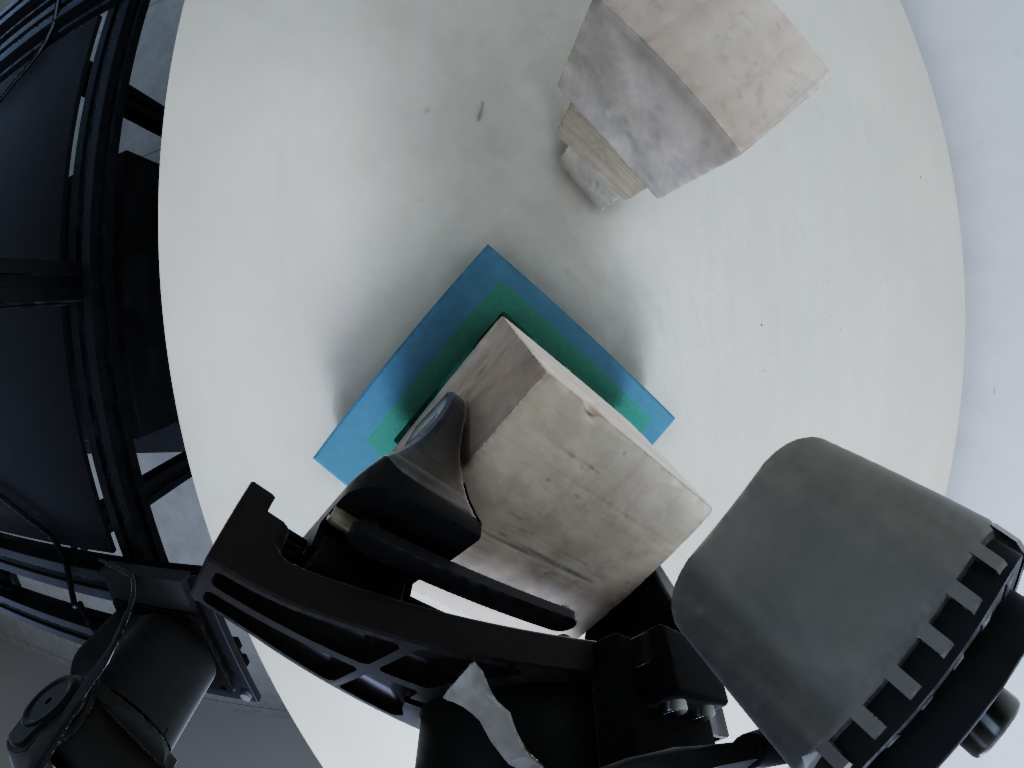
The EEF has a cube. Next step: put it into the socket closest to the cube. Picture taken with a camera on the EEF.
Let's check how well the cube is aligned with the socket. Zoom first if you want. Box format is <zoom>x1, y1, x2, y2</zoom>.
<zoom>230, 120, 680, 570</zoom>
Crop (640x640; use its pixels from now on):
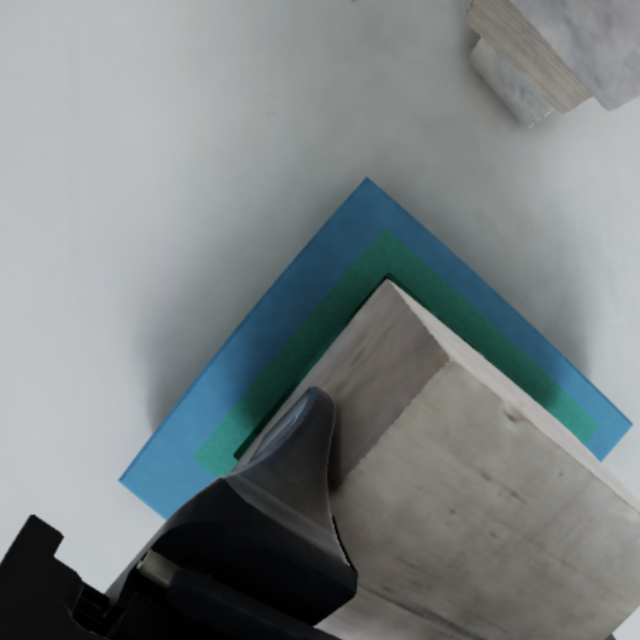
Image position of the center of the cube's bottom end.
(402, 449)
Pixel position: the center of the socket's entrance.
(401, 443)
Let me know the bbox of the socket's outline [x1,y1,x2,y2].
[231, 271, 564, 593]
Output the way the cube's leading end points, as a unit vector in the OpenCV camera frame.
[-0.16, -0.32, 0.93]
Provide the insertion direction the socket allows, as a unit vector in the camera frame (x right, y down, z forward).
[-0.10, -0.16, 0.98]
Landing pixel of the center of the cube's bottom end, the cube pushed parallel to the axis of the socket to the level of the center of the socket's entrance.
(399, 441)
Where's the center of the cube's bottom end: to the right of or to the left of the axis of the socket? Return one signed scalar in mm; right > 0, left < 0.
-0.4
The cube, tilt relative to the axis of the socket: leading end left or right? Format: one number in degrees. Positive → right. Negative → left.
-1
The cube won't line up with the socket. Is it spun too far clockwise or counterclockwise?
It's spun 2° too far counterclockwise.
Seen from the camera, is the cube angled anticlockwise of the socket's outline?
Yes
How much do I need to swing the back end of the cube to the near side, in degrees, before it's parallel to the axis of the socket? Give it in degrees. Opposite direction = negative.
10
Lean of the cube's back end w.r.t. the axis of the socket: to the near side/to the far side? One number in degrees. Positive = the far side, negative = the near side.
10
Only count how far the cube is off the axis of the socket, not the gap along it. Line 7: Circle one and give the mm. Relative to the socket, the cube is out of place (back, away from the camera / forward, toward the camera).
Forward, toward the camera, 1.0 mm
